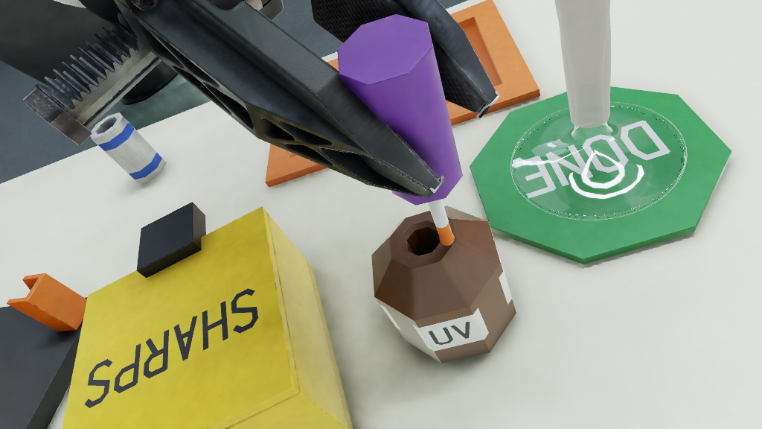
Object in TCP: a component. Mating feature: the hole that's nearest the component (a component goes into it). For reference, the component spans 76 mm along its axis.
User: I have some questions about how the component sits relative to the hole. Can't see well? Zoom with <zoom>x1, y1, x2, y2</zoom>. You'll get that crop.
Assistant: <zoom>370, 180, 530, 340</zoom>
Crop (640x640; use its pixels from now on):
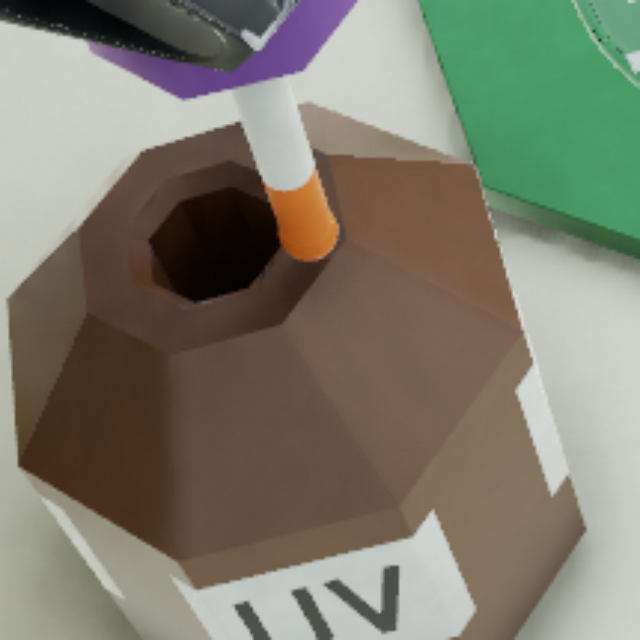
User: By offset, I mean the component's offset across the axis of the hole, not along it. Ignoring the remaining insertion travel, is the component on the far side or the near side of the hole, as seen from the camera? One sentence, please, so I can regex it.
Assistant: It is on the near side.
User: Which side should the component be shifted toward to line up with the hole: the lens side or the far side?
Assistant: the far side
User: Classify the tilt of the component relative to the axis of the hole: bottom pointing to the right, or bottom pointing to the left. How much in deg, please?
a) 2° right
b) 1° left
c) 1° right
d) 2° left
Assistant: d
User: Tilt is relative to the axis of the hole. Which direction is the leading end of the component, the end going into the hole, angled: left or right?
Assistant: left
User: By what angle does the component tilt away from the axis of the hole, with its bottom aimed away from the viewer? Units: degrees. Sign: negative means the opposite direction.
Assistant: +9
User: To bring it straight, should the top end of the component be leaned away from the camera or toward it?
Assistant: Lean it 9 degrees away from the camera.
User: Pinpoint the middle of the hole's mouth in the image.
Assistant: (208, 233)
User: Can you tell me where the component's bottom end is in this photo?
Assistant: (313, 245)
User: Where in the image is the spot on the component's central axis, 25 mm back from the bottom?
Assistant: (254, 70)
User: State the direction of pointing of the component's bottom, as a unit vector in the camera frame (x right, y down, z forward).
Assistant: [0.27, 0.52, 0.81]
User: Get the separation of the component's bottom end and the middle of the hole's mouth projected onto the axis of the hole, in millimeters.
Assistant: 2.1 mm
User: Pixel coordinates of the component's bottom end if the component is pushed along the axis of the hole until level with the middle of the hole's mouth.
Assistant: (319, 260)
